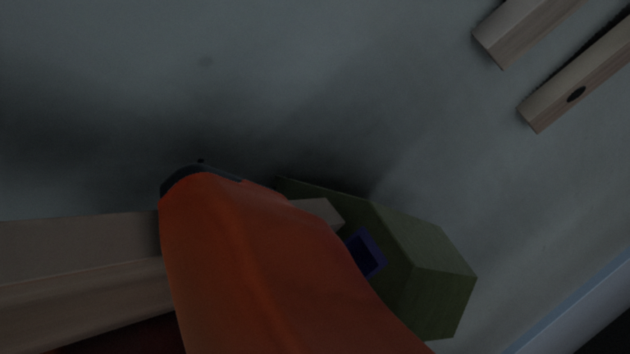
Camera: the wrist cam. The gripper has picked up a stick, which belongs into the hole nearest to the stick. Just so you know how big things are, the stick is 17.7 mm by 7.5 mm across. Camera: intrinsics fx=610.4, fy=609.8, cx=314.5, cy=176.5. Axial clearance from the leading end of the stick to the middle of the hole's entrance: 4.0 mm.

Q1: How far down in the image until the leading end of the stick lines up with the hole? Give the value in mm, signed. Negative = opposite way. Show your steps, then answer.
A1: Leading end at (308, 235), hole at (337, 275)
Gap along the axis ≈ 4.0 mm
Pushed straight in, it lands at (317, 237)
Its miss has a component of 34.8 px up in the image
Scale that way ≈ 4.51 px/mm
Offset = 34.8 / 4.51 = 7.7 mm
Answer: 7.7
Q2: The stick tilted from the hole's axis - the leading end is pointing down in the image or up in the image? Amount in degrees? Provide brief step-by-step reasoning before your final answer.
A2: Leading end at (308, 235)
50 mm back along its center line: (167, 264)
If it were straight, that would be at (144, 201)
The difference has a component of 58.8 px down in the image
At about 6.77 px/mm, that's 58.8 / 6.77 = 8.7 mm
Its tail end leans asin(8.7 / 50) = 10° that way, so its leading end points up in the image
Answer: up, 10 degrees
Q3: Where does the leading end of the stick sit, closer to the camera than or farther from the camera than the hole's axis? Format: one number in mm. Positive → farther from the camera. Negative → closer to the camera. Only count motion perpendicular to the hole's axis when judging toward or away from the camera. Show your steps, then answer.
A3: Leading end at (308, 235), hole at (337, 275)
Gap along the axis ≈ 4.0 mm
Pushed straight in, it lands at (317, 237)
Its miss has a component of 25.3 px farther from the camera
Scale that way ≈ 3.94 px/mm
Offset = 25.3 / 3.94 = 6.4 mm
Answer: 6.4
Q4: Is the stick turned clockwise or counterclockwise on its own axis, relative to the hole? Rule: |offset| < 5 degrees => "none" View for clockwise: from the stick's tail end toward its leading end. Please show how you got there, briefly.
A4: Across its leading end, its midline runs from (298, 222) to (318, 248)
Matched to the hole, that would run from (299, 222) to (318, 248)
So it's rolled about 2° counterclockwise
Answer: none
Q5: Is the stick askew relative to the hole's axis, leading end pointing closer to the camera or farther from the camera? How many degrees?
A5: farther, 7 degrees
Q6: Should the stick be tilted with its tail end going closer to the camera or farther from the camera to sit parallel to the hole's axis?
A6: farther
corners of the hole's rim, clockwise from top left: (297, 284), (358, 234), (379, 265), (316, 316)
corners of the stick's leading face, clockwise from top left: (272, 247), (326, 196), (347, 222), (291, 273)
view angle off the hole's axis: 27 degrees
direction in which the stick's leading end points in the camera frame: [0.40, 0.00, 0.91]
